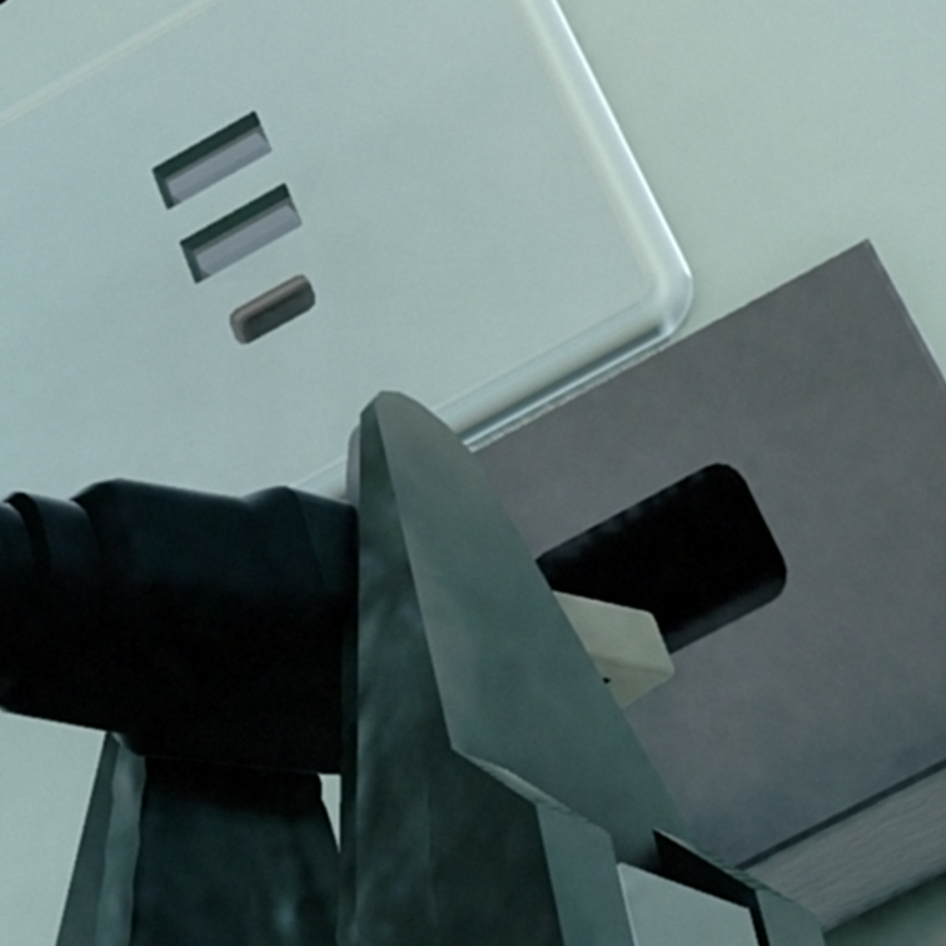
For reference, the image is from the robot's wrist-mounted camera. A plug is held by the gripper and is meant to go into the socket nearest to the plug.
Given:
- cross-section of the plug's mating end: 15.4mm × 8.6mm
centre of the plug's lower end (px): (593, 689)
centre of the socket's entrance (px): (655, 576)
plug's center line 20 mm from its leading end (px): (376, 650)
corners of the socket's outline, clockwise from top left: (519, 566), (731, 452), (797, 587), (578, 702)
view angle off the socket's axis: 20 deg
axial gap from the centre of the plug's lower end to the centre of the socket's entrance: 27 mm
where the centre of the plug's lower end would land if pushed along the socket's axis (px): (703, 750)
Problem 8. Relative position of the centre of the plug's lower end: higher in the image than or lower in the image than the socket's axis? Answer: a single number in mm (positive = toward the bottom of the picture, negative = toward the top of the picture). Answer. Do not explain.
13
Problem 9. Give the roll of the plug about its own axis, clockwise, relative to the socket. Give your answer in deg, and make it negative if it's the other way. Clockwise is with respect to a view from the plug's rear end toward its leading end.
1
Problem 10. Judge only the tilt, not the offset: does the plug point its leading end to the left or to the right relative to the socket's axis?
right
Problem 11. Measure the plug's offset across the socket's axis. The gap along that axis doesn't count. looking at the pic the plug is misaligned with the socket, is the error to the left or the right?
to the right
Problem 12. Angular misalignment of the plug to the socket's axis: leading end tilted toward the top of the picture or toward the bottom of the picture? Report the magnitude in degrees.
2 deg up
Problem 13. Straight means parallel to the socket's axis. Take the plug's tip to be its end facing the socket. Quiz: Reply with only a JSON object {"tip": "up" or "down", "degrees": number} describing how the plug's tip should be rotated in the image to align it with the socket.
{"tip": "down", "degrees": 2}
